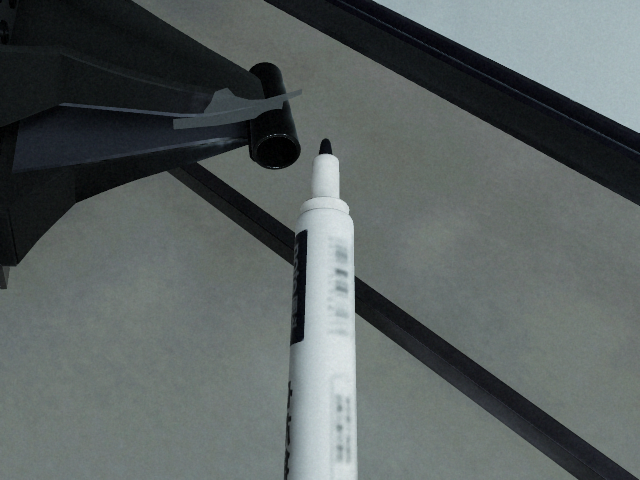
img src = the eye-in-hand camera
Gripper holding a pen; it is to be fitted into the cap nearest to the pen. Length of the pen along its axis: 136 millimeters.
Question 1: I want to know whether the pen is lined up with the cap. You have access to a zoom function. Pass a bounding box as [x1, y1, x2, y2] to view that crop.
[210, 40, 440, 270]
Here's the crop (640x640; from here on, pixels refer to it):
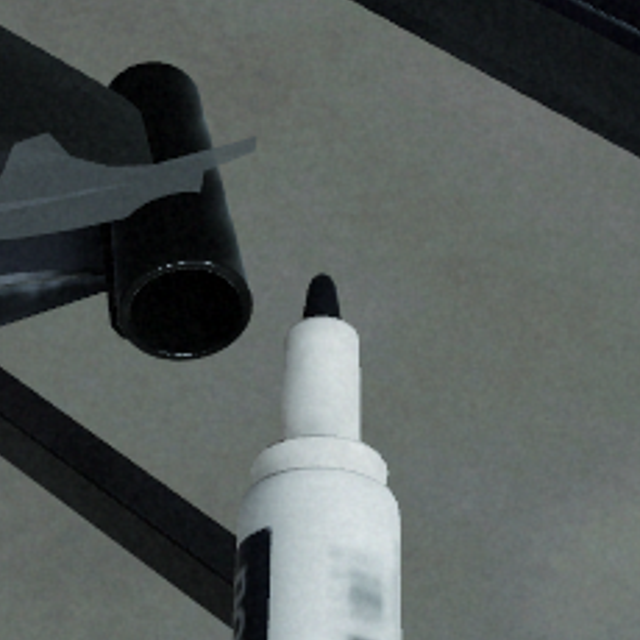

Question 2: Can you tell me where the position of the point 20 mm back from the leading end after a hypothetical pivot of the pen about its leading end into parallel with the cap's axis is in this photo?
(358, 421)

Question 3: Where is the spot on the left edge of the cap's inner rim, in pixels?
(131, 325)

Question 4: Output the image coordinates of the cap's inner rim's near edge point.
(175, 272)

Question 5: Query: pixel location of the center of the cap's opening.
(185, 313)

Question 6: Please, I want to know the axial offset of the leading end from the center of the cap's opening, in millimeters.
4.1

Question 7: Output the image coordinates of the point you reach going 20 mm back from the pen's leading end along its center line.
(319, 446)

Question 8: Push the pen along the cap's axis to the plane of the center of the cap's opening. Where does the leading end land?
(315, 248)

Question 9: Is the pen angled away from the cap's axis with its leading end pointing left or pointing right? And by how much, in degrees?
11° right

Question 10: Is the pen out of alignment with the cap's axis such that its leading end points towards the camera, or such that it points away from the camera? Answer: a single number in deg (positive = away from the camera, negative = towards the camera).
-9

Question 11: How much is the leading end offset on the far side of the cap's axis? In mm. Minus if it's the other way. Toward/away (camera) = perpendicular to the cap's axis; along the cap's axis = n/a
-5.2

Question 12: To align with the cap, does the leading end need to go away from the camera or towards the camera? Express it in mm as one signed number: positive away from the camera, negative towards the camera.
+5.2

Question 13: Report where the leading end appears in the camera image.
(322, 275)
